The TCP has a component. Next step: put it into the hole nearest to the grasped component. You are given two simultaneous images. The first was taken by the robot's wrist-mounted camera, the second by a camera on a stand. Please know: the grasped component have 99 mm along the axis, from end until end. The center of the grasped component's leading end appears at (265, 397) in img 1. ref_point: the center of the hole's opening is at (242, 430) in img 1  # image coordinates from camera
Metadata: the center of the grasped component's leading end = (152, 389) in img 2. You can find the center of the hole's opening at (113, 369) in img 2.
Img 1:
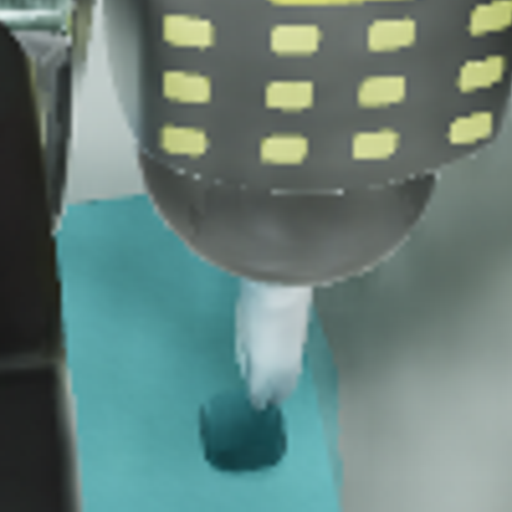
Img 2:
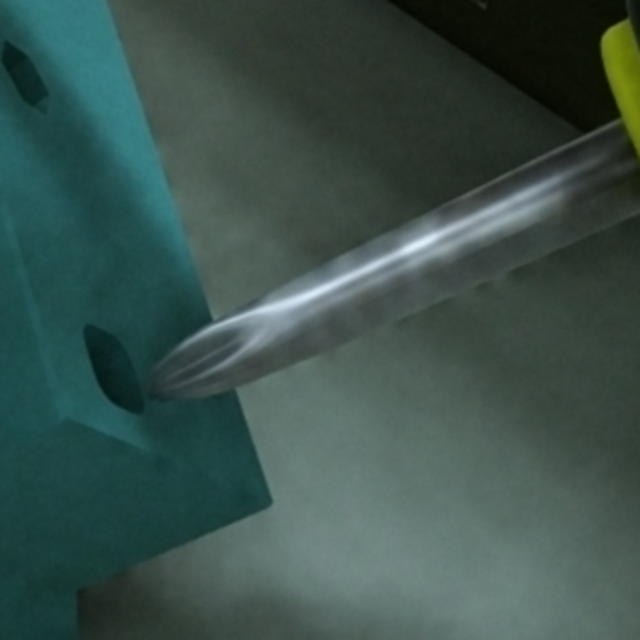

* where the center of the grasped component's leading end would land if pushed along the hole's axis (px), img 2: (132, 399)
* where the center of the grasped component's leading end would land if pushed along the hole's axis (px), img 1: (265, 407)
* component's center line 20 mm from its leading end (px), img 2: (395, 274)

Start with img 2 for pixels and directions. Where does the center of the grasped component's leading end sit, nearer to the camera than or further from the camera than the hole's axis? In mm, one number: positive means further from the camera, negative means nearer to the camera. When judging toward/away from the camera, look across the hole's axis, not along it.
+1

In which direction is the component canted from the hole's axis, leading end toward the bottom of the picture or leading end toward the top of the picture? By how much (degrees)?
up, 2°

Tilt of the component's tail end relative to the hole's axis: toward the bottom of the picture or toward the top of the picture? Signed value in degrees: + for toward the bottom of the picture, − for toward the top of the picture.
+2
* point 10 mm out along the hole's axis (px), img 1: (240, 375)

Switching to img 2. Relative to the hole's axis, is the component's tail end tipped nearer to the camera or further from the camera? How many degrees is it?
nearer, 3°
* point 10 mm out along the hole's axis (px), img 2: (224, 309)

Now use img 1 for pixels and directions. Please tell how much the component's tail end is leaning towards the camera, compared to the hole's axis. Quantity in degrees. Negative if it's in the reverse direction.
+1
